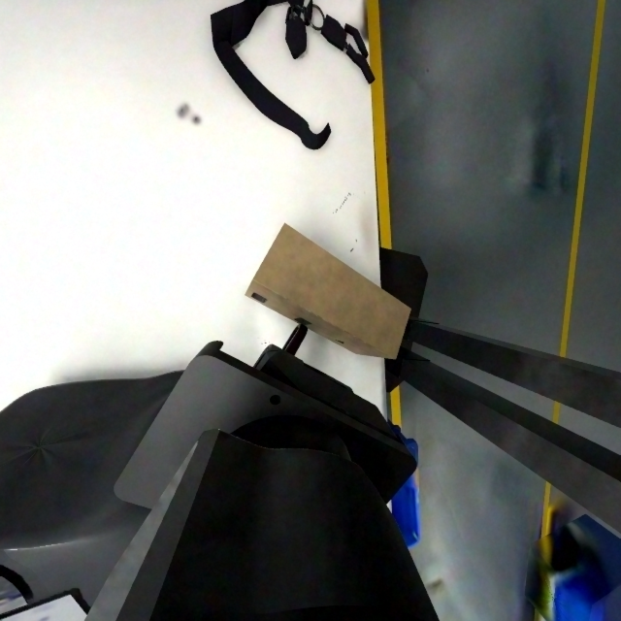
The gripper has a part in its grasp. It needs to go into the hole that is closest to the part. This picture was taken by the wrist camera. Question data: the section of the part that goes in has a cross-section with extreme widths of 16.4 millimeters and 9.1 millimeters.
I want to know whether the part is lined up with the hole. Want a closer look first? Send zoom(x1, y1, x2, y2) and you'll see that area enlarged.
zoom(260, 270, 360, 370)
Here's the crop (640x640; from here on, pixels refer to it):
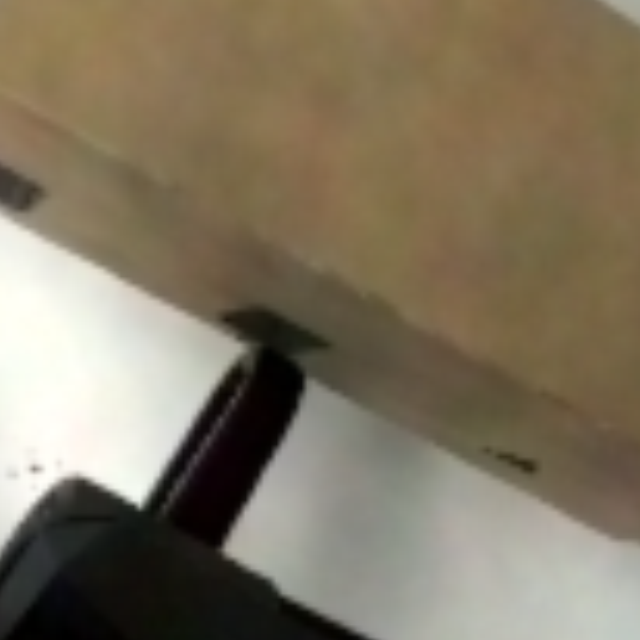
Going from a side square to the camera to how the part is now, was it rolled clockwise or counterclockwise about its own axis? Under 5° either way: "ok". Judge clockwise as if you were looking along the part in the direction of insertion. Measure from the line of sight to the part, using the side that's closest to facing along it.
Clockwise
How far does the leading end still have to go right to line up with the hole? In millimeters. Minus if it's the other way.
-2
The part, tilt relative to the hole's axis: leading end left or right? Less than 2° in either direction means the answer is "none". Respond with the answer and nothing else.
Right
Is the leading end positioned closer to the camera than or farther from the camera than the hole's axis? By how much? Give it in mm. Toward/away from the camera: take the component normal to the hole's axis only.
Hard to tell from this view: somewhere between 5 mm closer and 12 mm farther. I'd look again from closer, or from another side.
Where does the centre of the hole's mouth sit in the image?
(272, 331)
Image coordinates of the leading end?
(282, 353)
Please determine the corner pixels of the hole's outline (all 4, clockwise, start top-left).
(214, 317), (260, 306), (335, 346), (283, 353)
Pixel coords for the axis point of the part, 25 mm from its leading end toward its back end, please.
(185, 517)
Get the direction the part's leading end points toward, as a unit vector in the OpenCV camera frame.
[0.50, -0.85, 0.16]
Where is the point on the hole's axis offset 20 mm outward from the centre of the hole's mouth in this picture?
(209, 469)
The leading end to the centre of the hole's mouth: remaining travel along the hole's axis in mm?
2 mm
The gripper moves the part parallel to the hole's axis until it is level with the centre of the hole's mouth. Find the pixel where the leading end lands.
(287, 341)
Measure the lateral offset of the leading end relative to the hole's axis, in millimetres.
3 mm
